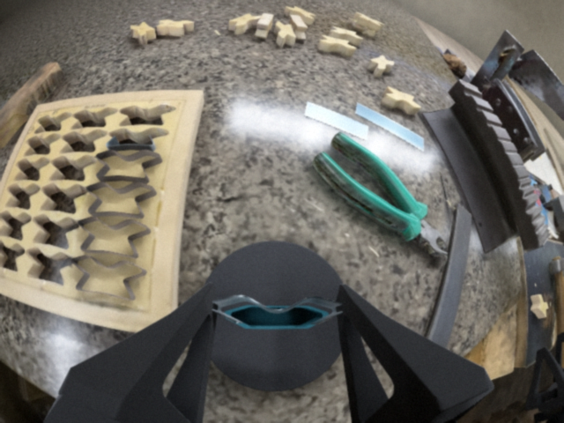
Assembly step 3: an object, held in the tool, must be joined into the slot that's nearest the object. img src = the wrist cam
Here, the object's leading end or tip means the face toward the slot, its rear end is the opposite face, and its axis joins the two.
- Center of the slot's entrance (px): (278, 317)
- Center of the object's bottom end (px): (276, 312)
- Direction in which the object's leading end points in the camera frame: [-0.03, 0.45, 0.89]
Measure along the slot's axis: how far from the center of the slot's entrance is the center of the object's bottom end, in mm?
Hard to tell when looking along the axis: roughly 25 to 42 mm. A look from the side would help.
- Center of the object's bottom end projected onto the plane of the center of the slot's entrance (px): (268, 310)
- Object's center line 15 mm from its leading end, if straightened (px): (282, 314)
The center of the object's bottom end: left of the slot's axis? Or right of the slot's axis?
Left
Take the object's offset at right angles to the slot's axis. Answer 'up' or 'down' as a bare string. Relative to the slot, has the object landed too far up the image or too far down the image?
up
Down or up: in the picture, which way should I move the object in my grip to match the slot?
down
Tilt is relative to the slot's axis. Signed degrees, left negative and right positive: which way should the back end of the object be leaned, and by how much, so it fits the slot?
+9°
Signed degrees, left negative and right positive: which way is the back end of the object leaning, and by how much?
-9°
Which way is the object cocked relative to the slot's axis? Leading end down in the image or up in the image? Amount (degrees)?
5° down
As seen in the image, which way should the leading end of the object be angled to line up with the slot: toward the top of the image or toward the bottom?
top
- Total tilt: 11°
